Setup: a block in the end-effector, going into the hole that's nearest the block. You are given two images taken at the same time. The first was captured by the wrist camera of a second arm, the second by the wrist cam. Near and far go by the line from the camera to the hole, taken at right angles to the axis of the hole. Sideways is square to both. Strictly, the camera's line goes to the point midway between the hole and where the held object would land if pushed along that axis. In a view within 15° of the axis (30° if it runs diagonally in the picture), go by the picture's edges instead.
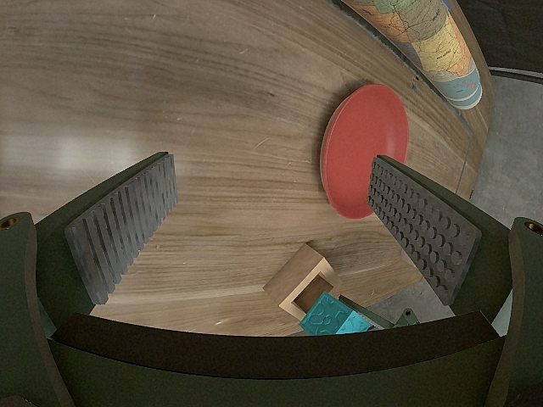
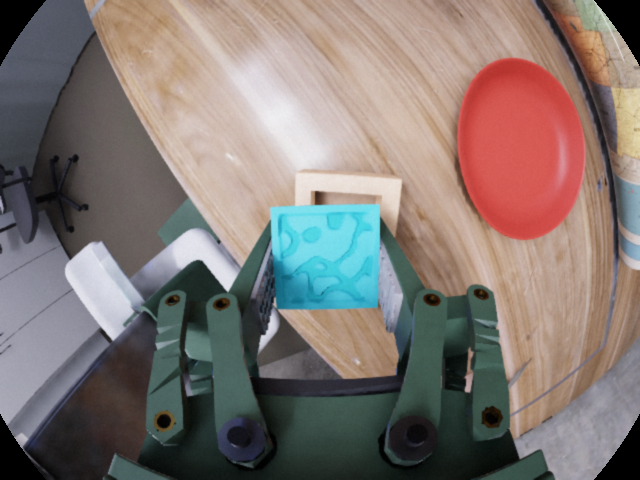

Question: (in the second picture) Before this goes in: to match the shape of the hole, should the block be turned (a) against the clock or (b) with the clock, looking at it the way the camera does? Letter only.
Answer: b
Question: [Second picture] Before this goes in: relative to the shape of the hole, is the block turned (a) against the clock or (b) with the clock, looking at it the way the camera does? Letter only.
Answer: a
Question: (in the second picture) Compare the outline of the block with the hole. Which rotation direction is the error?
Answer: Counterclockwise
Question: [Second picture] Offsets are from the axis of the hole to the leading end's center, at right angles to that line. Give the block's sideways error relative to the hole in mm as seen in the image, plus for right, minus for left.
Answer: -12 mm
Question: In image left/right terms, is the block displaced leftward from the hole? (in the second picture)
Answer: Yes
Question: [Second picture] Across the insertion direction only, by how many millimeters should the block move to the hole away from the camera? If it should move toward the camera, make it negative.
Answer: -3 mm
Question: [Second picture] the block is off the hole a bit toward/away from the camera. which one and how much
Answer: away, 3 mm
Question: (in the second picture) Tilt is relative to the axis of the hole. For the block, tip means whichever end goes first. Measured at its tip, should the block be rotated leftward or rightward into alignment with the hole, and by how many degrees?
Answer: Rightward, 3°
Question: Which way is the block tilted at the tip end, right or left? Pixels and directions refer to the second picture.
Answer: Left
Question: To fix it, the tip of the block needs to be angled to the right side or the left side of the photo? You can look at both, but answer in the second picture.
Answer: It needs to be angled to the right side.
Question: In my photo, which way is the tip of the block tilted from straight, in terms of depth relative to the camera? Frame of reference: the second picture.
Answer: Away from the camera
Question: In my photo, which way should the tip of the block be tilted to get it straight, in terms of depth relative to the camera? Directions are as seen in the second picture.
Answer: Toward the camera
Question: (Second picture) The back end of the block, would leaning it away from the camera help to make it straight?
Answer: Yes
